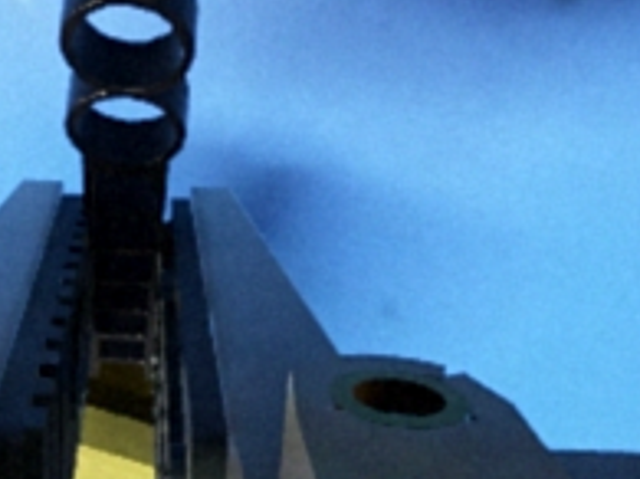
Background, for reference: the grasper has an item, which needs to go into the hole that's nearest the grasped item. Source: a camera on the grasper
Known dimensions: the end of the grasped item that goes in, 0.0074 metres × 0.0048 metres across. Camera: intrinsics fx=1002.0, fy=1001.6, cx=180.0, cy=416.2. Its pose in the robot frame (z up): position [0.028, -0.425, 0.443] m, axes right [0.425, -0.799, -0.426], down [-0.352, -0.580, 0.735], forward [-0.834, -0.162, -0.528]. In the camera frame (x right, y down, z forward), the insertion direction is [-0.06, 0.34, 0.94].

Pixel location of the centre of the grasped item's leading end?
(122, 360)
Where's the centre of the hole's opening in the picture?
(119, 375)
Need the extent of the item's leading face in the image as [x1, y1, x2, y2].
[90, 340, 154, 380]
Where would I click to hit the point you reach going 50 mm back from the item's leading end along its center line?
(128, 72)
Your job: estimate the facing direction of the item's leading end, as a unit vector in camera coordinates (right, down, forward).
[-0.06, 0.38, 0.92]
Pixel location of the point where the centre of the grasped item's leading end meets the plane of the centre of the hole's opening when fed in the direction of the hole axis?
(122, 371)
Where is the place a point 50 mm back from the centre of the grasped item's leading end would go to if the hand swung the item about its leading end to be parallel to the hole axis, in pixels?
(129, 95)
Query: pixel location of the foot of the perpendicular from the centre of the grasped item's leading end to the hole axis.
(120, 364)
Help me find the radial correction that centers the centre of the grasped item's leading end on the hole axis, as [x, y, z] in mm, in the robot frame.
[-0.1, 0.0, 0.6]
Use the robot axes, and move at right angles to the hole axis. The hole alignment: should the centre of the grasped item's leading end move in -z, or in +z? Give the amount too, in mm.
+z, 0.6 mm
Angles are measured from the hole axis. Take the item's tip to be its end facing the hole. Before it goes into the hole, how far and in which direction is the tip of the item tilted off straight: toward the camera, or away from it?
2° toward the camera
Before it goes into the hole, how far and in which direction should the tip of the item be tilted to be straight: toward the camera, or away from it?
2° away from the camera
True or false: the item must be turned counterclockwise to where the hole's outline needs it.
False
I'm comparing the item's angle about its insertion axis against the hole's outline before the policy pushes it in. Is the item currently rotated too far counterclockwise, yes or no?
Yes.
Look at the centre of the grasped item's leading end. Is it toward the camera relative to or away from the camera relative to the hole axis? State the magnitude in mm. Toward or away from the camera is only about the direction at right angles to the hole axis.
away, 0.5 mm
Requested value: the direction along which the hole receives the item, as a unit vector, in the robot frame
[-0.93, -0.30, -0.21]
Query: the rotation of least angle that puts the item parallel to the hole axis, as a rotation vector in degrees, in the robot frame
[1, -2, -1]
